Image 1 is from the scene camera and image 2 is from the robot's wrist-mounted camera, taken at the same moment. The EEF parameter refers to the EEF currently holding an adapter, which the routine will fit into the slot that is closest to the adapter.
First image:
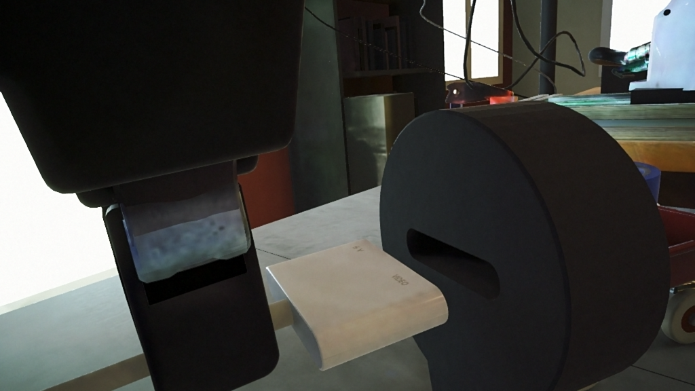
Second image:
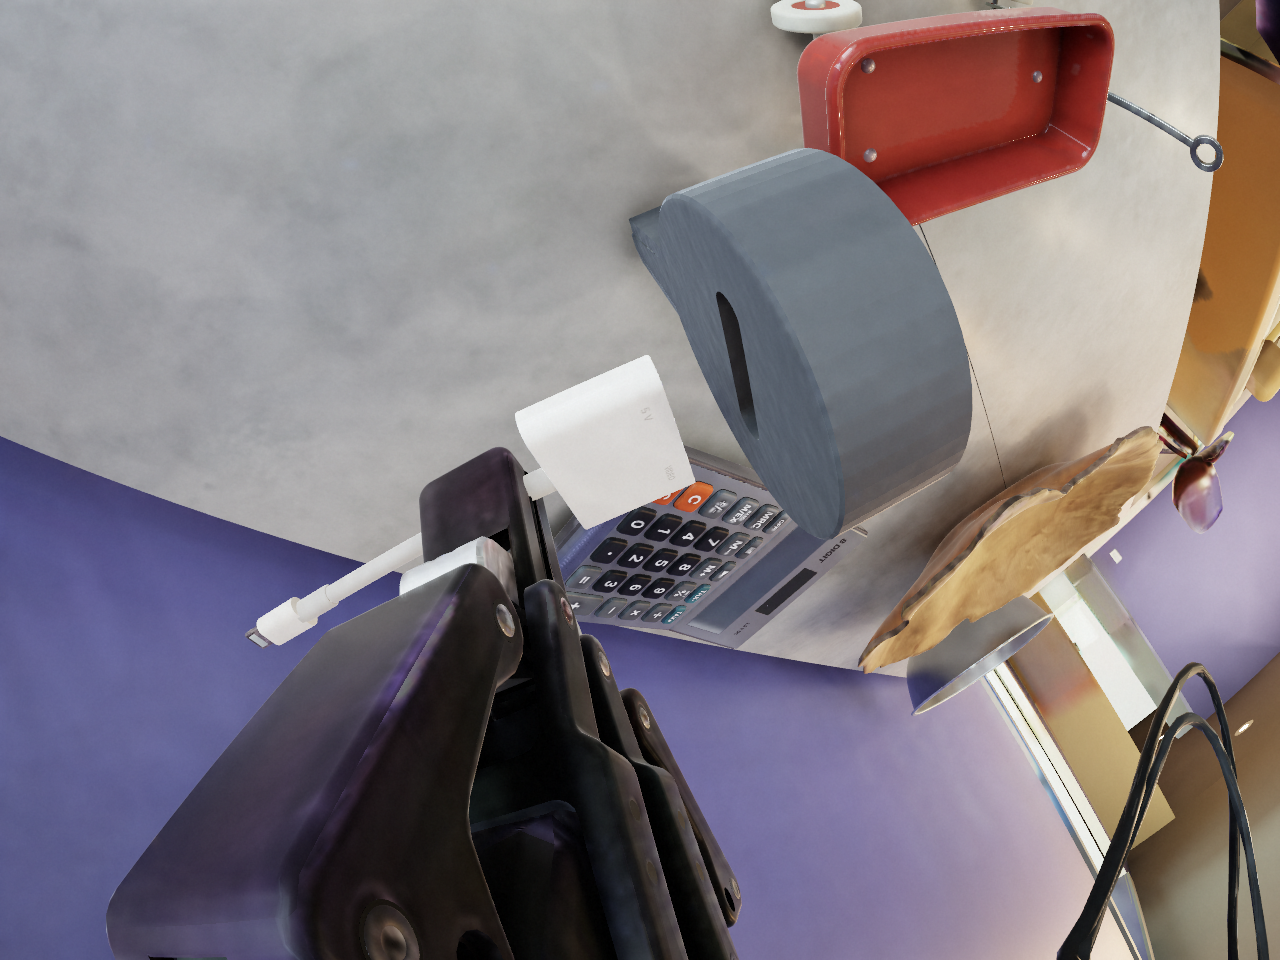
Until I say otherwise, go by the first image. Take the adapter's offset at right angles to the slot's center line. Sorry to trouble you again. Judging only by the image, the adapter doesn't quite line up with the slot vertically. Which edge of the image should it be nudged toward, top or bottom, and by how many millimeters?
Top, 0.7 mm
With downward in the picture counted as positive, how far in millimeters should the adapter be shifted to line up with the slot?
-0.7 mm
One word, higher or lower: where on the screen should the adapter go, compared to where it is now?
higher
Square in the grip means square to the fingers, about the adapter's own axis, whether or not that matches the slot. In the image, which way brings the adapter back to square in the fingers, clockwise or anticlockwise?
anticlockwise
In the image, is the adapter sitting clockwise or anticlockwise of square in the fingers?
clockwise
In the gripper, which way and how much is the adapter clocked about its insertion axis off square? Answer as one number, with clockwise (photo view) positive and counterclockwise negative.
4°
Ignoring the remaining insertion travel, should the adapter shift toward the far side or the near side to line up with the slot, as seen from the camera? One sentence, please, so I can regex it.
It should shift toward the far side.
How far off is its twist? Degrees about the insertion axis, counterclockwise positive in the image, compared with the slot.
-3
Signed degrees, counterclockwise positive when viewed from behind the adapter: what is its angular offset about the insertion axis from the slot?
-3
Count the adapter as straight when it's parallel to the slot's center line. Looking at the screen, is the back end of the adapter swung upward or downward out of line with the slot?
downward
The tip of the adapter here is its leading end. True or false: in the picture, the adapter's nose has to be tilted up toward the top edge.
False
